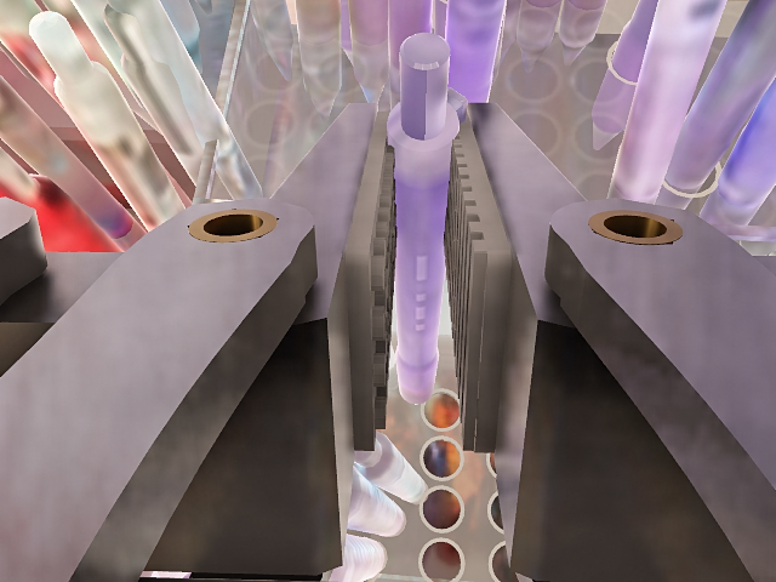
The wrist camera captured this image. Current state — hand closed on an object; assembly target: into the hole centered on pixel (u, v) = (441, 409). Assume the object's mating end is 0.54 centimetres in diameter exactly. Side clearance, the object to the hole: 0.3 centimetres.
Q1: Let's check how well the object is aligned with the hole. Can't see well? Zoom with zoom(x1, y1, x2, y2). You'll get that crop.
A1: zoom(350, 300, 520, 470)
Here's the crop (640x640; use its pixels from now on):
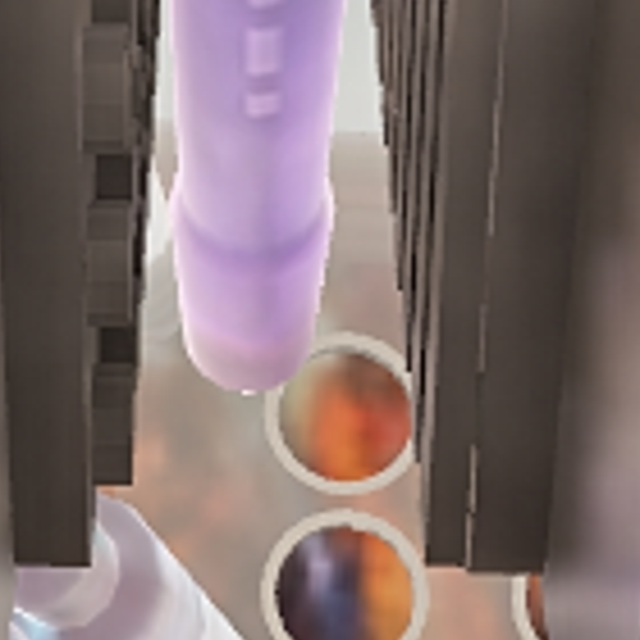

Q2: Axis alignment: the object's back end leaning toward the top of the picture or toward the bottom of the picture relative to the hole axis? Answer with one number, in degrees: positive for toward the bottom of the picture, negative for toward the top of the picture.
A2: -6.3

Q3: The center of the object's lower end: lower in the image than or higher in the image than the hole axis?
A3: Higher

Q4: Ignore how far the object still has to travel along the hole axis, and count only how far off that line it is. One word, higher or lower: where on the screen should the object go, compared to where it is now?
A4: lower

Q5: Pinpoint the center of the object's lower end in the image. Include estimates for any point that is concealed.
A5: (247, 386)

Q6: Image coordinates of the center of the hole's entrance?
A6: (345, 412)

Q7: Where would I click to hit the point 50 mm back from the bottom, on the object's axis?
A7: (252, 173)

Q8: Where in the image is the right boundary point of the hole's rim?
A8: (414, 412)

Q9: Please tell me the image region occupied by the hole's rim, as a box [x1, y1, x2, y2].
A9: [276, 345, 413, 481]

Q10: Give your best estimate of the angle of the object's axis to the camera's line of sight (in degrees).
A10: 16.3°

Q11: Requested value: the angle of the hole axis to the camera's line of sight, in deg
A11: 9.6°

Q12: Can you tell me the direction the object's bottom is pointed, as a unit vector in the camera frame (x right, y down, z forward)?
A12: [0.03, 0.44, 0.90]

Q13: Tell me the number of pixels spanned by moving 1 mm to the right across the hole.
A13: 11.9

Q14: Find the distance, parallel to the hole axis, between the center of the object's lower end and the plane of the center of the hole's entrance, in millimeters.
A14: Can't tell exactly from nearly end-on: probably 0 to 8 mm. A look from the side would help.

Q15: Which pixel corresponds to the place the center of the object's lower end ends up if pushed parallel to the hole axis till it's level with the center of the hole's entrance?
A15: (247, 388)

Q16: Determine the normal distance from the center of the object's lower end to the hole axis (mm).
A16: 8.5 mm
